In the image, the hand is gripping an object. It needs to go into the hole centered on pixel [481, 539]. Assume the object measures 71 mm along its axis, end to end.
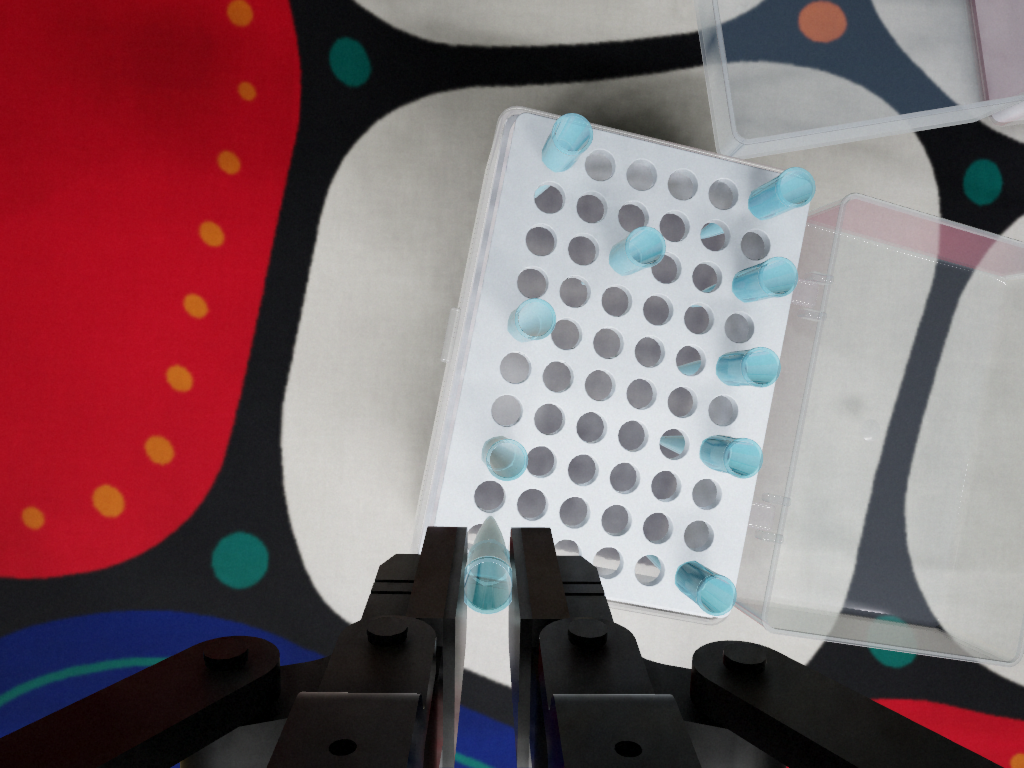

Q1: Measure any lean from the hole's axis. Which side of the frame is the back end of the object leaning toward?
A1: Left

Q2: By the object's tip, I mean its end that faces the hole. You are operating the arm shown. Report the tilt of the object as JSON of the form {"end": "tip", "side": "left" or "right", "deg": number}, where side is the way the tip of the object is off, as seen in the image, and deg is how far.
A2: {"end": "tip", "side": "right", "deg": 6}

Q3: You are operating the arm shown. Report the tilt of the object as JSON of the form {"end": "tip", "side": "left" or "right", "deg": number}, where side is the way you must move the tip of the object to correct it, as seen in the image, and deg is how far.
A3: {"end": "tip", "side": "left", "deg": 6}

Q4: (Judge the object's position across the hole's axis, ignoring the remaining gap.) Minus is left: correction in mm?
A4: -2.1 mm

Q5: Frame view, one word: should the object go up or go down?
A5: down

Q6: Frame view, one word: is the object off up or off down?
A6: up

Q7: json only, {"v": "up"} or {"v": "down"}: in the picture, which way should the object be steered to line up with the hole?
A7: {"v": "down"}
